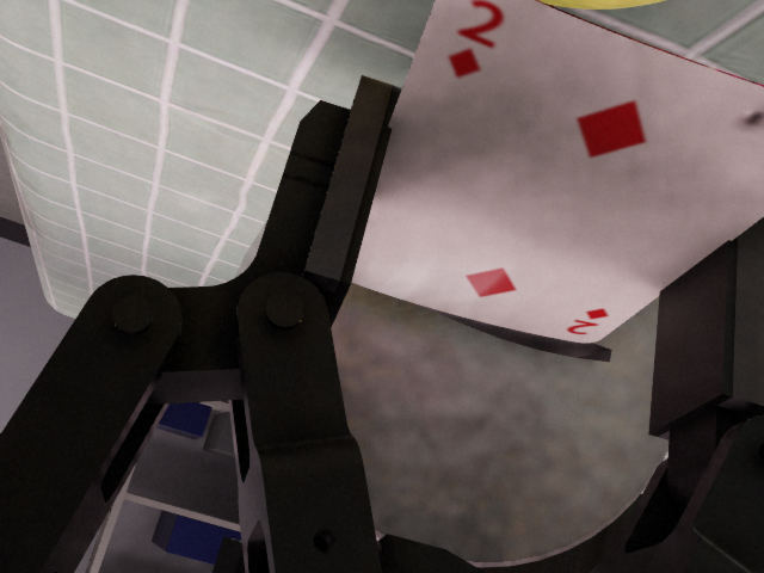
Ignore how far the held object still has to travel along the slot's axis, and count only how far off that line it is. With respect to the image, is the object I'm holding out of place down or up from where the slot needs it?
up
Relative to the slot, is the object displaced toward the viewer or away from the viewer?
Toward the viewer
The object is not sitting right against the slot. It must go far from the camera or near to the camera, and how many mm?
Far from the camera, by 9 mm.
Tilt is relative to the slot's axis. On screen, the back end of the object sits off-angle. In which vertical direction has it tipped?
Up
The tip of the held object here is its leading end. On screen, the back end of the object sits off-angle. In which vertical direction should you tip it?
Down
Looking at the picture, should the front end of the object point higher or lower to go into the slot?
higher
